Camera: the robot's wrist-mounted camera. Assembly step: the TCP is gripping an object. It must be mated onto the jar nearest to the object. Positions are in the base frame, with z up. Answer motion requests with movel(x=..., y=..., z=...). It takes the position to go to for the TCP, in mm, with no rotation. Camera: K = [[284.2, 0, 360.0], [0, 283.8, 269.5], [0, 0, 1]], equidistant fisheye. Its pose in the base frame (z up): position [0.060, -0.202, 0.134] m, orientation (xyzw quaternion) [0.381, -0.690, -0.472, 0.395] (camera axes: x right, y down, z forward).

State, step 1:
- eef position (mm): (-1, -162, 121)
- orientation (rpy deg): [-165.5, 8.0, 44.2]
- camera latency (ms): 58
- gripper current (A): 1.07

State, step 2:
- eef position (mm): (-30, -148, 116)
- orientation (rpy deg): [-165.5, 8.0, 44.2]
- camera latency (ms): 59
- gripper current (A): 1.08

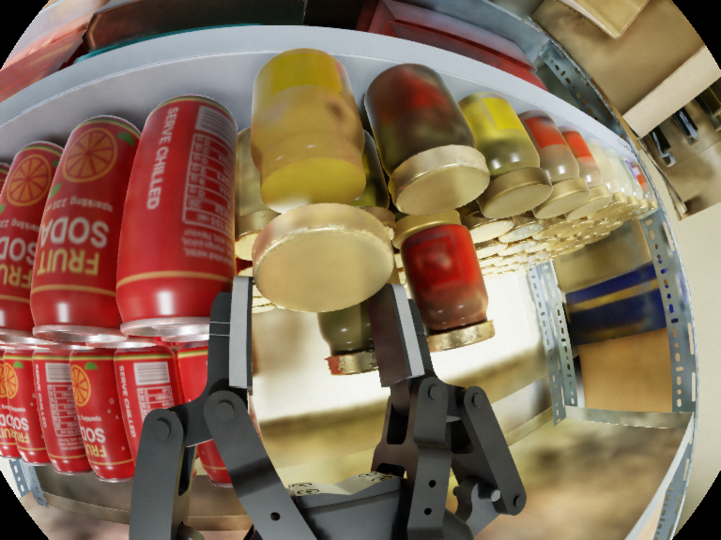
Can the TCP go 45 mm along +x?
movel(x=15, y=-148, z=116)
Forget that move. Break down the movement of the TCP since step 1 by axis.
(-29, 14, -5)
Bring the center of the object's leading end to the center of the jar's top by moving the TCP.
movel(x=-31, y=-148, z=88)
